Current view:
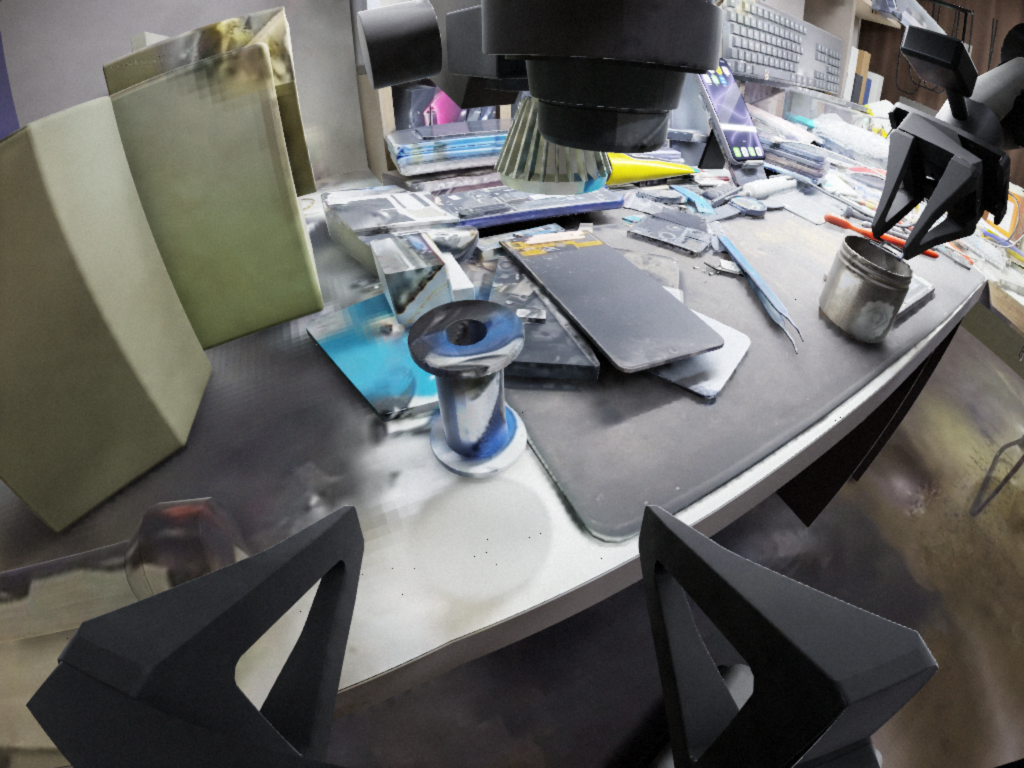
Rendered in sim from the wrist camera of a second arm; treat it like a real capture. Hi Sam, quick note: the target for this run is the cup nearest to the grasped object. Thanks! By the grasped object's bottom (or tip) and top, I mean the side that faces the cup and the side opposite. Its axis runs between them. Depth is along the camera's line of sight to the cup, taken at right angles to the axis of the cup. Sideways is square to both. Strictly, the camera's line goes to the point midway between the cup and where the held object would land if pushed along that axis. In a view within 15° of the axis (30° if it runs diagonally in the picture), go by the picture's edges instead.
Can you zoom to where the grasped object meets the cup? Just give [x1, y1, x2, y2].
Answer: [800, 170, 960, 330]
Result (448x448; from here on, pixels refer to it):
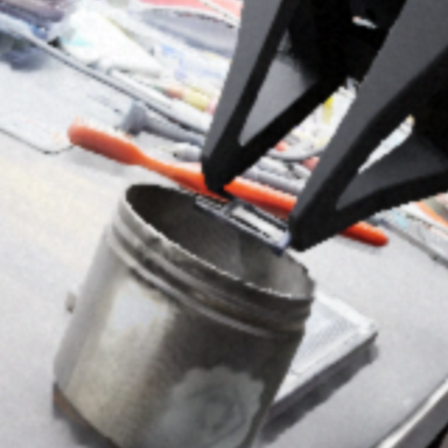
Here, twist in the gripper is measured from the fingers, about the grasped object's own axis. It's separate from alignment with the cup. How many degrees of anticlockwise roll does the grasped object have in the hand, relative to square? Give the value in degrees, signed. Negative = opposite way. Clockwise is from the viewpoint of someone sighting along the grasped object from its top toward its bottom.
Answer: +13
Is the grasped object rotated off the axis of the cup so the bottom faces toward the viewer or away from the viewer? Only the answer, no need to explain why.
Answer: Away
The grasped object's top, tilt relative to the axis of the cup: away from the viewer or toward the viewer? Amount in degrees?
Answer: 12° toward
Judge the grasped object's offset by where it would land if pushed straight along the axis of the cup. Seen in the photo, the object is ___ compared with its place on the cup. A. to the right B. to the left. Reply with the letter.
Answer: A
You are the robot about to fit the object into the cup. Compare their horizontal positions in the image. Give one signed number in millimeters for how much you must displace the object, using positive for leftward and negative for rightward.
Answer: +5.2 mm
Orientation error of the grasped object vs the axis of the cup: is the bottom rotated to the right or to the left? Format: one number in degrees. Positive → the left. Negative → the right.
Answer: -5
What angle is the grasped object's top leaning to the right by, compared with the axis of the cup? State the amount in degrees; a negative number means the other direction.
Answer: -5
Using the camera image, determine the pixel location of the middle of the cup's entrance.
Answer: (220, 236)
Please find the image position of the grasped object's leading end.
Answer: (246, 223)
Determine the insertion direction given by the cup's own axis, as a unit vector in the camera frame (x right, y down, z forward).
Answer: [0.01, 0.74, 0.68]
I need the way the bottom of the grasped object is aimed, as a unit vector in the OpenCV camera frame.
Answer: [0.23, 0.67, 0.71]
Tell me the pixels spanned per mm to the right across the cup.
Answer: 3.8
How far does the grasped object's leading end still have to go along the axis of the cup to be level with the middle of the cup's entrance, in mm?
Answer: 5.2 mm
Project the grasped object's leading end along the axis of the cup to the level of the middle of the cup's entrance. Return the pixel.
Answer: (239, 241)
